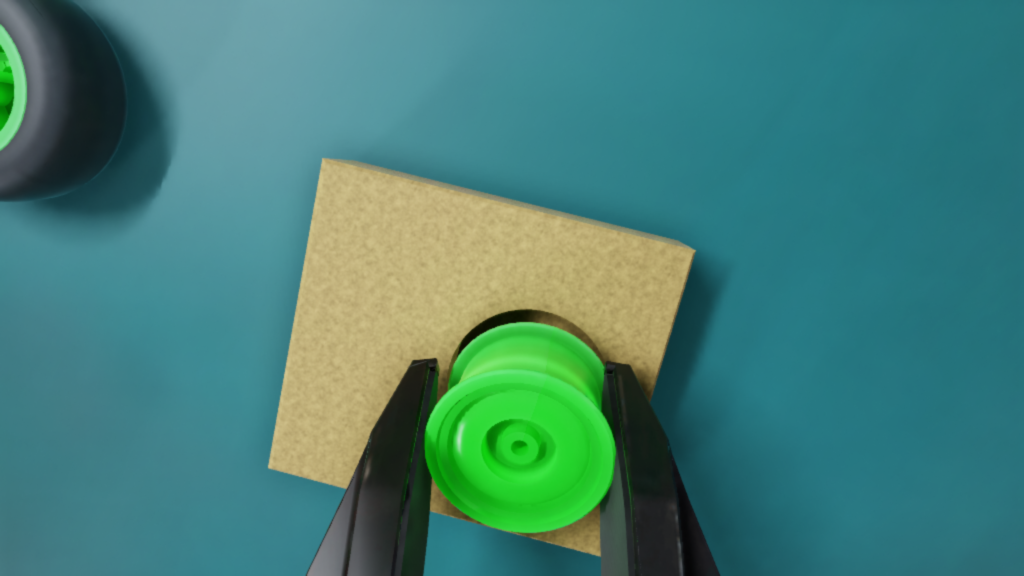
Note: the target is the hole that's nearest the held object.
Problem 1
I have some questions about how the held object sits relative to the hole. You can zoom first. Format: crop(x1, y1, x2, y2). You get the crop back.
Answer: crop(380, 246, 710, 576)
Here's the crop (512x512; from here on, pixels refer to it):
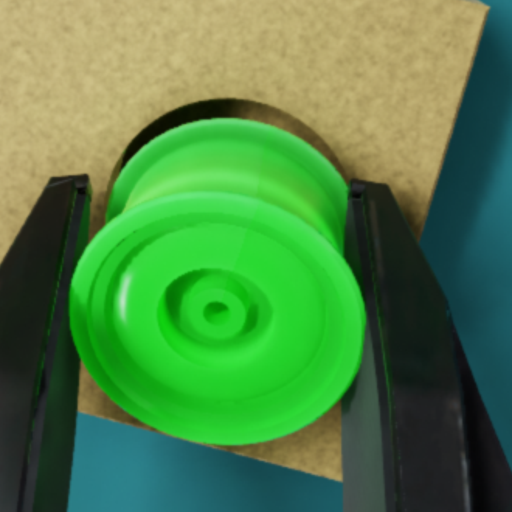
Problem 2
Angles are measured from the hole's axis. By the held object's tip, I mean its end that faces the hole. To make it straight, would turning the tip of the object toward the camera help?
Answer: No
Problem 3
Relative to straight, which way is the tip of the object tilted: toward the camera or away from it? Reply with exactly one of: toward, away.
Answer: toward
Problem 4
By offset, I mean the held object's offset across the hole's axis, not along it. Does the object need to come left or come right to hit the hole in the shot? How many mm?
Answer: Left, 0.7 mm
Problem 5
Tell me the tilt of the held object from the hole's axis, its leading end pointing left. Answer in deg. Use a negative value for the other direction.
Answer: -1.3
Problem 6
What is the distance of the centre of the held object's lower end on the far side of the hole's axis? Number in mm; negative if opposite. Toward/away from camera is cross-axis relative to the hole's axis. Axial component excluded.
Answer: 0.2
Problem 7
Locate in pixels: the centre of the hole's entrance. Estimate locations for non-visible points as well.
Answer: (228, 222)
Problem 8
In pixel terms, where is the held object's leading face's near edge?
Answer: (249, 118)
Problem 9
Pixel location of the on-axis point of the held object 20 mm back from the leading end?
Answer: (214, 324)
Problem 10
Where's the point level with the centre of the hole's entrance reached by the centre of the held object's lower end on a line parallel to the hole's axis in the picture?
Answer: (233, 224)
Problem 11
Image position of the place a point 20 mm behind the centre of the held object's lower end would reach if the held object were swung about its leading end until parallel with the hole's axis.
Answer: (223, 296)
